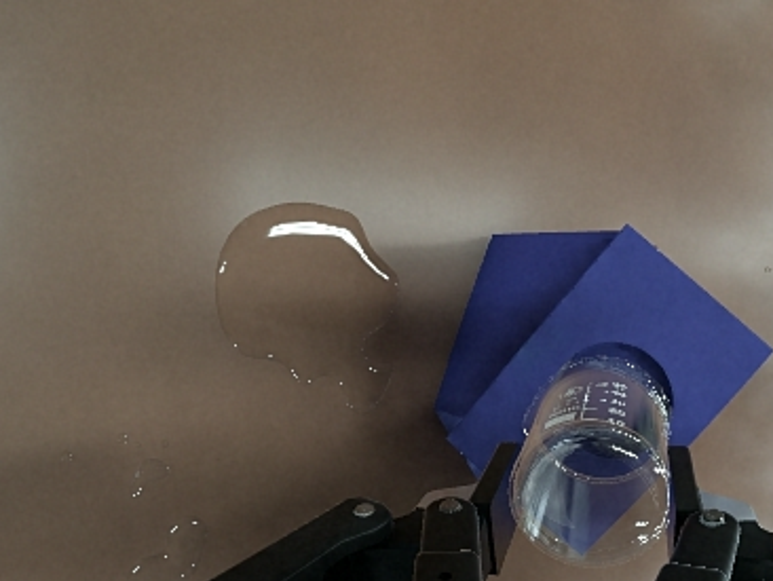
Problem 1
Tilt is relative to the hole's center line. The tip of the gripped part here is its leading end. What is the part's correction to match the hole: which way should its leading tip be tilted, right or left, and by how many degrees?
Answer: Right, 4 degrees
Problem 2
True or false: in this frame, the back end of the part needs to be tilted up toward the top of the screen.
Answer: True
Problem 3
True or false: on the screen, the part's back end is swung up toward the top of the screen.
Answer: False
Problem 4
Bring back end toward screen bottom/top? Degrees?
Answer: Toward screen top, 8°
